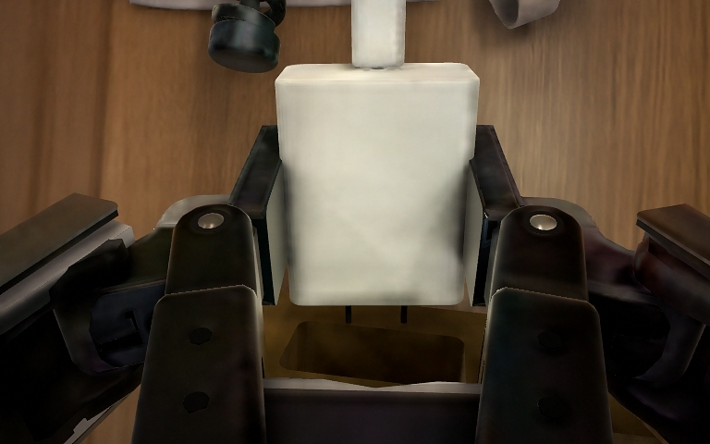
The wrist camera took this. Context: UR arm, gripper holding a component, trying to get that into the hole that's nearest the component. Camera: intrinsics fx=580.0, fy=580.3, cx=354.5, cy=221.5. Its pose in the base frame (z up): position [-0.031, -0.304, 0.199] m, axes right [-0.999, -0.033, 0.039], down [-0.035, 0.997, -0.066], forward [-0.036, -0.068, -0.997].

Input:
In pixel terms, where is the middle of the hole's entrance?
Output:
(375, 352)

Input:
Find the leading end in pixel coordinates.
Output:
(376, 316)

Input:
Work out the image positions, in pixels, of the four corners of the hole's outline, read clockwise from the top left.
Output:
(300, 319), (464, 337), (467, 392), (275, 368)

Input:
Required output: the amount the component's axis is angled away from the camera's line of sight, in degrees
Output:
57°

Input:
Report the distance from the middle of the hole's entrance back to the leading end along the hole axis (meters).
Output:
0.0047 m

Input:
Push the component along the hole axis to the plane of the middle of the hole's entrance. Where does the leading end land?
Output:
(374, 334)

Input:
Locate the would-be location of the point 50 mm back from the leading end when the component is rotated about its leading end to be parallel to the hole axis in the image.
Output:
(389, 98)

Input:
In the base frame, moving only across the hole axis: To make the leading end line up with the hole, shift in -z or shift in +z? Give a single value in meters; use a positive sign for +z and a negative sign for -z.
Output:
0.0073

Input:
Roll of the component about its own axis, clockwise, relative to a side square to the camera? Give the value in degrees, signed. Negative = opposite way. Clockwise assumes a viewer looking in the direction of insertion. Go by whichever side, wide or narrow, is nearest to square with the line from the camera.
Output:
-1

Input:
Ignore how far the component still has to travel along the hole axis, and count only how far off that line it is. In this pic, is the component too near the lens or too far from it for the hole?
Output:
Too far

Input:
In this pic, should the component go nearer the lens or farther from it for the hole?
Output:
Nearer

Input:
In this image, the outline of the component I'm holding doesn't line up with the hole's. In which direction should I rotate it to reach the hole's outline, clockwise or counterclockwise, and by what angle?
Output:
Clockwise, 8°.

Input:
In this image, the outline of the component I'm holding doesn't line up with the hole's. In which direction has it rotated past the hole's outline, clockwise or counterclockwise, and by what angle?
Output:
Counterclockwise, 8°.

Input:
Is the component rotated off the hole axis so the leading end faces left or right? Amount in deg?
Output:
right, 3°

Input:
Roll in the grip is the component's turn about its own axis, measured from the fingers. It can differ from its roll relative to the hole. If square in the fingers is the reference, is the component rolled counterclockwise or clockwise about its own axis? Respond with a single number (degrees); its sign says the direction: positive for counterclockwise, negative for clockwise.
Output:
1

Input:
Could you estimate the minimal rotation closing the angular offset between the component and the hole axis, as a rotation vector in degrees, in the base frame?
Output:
[6, -1, -3]

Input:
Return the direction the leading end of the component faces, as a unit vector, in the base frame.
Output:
[-0.06, 0.88, -0.46]

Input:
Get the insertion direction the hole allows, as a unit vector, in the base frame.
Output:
[0.00, 0.93, -0.38]

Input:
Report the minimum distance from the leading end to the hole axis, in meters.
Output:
0.0079 m
